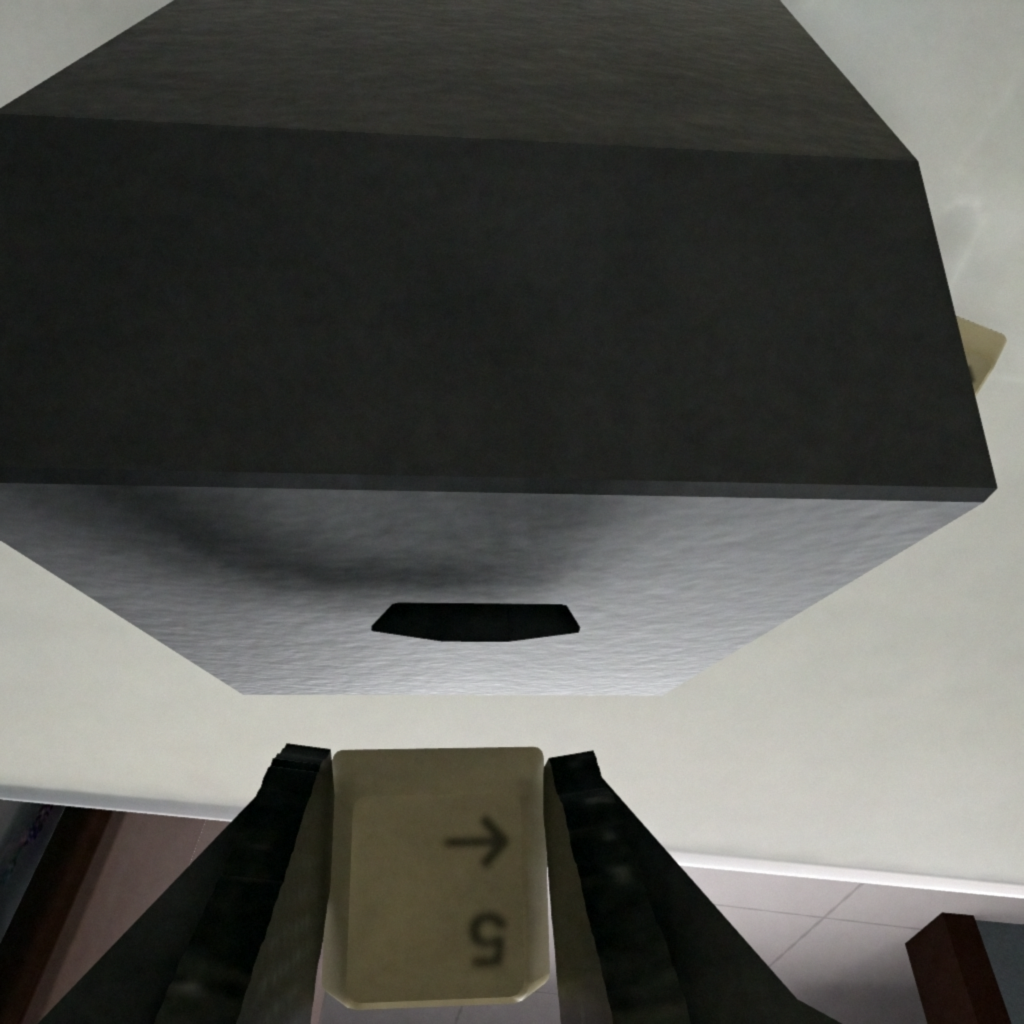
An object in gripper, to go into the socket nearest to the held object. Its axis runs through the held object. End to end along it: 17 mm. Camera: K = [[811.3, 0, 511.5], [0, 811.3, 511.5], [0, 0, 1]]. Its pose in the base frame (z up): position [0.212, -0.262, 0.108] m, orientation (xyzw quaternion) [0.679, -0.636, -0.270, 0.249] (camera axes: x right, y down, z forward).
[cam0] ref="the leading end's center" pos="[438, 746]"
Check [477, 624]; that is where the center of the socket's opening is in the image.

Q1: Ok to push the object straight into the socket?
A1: No. Swing the object's tail end 3° toward the camera, pivoting on its leading end. Shift the object 3 mm right and 2 mm away from the camera. Then slide it straight in.
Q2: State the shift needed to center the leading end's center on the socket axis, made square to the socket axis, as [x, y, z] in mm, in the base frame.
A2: [-1.5, -2.9, -1.0]
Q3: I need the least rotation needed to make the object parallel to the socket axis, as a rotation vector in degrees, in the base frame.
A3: [-1, 3, 0]
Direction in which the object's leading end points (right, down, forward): [-0.02, -0.95, 0.32]
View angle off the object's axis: 88°
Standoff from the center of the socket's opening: 10 mm
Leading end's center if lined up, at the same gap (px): [476, 748]
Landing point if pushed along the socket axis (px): [441, 619]
